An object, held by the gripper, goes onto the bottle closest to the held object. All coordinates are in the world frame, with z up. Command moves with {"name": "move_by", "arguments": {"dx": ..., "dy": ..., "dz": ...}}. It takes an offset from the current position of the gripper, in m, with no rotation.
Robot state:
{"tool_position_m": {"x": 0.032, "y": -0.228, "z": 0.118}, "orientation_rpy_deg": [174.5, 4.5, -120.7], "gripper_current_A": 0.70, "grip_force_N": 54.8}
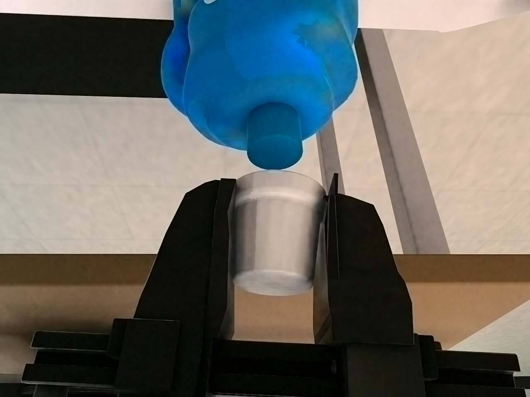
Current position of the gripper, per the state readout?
{"x": 0.032, "y": -0.228, "z": 0.118}

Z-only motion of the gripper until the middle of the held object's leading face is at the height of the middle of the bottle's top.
{"name": "move_by", "arguments": {"dx": 0.000, "dy": 0.000, "dz": -0.013}}
